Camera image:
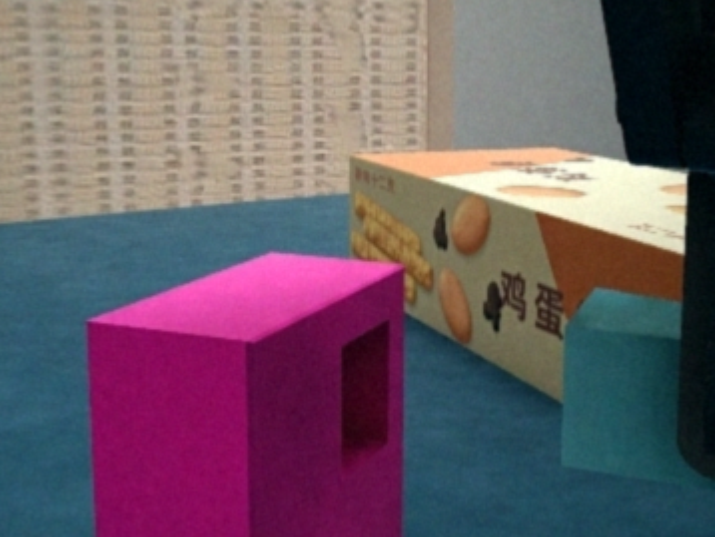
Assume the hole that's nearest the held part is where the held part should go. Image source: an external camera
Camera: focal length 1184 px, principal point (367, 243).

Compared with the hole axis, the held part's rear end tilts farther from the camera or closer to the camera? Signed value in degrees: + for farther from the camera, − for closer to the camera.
-0.1

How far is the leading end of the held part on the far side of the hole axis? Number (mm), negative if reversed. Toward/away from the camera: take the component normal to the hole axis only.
-6

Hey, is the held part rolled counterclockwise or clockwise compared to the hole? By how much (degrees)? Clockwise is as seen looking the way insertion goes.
counterclockwise, 5.4°

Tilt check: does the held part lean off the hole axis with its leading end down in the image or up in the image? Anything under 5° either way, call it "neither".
neither

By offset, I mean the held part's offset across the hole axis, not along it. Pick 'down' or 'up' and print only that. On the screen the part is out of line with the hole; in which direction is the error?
up

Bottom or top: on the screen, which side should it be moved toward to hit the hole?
bottom

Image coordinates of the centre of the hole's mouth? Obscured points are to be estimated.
(366, 397)

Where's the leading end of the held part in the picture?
(579, 373)

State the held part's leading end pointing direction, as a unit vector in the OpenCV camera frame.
[-0.91, -0.09, 0.40]

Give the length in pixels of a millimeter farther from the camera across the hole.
2.6

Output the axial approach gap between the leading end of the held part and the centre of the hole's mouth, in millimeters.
32 mm

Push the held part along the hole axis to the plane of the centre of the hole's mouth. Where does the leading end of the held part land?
(355, 346)
